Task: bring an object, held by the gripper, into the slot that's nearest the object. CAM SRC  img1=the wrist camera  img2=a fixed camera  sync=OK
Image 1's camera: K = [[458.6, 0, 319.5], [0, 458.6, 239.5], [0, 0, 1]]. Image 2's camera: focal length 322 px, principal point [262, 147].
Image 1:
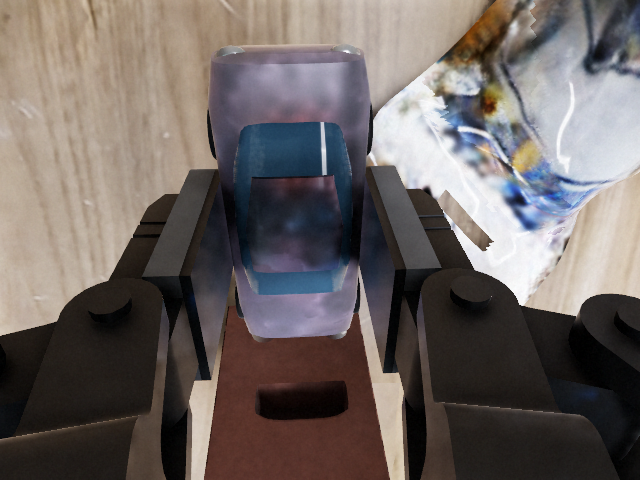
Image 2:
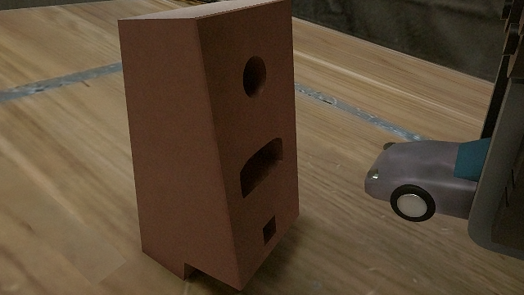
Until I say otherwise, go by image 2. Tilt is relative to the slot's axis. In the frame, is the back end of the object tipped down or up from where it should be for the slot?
up
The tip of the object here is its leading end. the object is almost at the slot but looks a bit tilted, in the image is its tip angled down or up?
its tip is angled down.
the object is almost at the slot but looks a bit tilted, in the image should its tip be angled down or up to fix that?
its tip should be angled up.
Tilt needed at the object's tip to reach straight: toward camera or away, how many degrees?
Toward, 2°
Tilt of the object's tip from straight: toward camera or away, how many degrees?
Away, 2°
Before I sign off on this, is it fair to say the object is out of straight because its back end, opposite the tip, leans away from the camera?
No
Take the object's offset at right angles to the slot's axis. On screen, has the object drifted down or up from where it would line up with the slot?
Up
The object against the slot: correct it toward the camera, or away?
away
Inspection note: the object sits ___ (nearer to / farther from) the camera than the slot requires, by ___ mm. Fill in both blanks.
Nearer to, 5.2 mm
